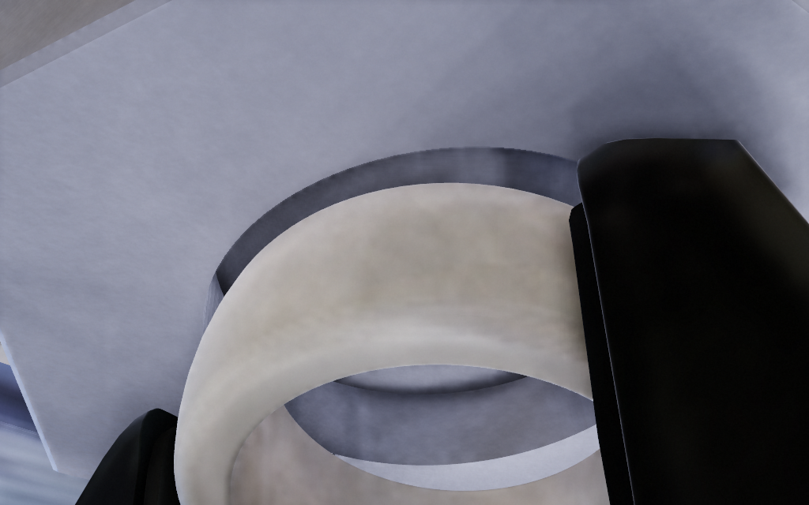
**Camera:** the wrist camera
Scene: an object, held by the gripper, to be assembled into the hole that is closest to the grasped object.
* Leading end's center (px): [454, 372]
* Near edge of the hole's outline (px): [429, 149]
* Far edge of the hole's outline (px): [466, 463]
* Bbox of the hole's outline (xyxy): [203, 147, 697, 465]
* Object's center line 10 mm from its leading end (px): [450, 465]
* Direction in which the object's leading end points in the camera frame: [0.07, -0.61, 0.79]
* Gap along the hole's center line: 3.9 mm
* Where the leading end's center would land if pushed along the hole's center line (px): [449, 337]
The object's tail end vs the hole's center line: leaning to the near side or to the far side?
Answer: Near side
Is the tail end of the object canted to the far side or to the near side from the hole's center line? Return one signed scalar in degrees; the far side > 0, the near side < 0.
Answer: -9
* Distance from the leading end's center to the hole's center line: 0.1 mm
